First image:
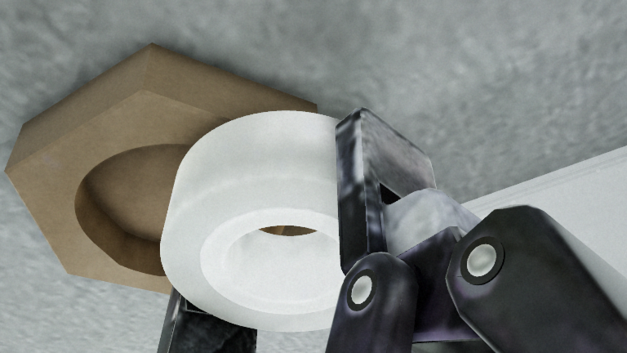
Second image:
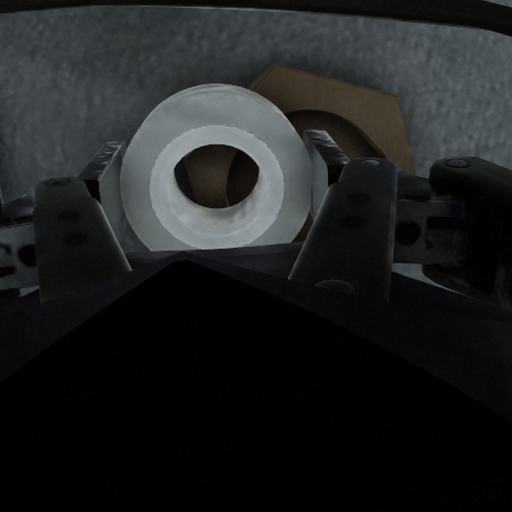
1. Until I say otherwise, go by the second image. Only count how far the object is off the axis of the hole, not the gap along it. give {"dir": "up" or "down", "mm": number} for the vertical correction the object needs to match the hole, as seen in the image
{"dir": "down", "mm": 9.3}

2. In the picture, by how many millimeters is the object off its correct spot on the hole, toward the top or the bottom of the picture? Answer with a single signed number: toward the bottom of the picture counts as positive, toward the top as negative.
-9.3 mm

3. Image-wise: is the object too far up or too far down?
Too far up

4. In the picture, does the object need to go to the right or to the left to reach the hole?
It needs to go to the right.

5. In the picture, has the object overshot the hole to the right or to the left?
It has overshot to the left.

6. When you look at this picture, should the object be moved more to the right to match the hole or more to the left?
right

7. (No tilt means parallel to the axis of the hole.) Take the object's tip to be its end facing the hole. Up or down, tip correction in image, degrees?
Down 5°

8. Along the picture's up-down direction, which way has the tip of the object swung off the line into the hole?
Upward

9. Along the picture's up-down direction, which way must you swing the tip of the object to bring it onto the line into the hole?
Downward
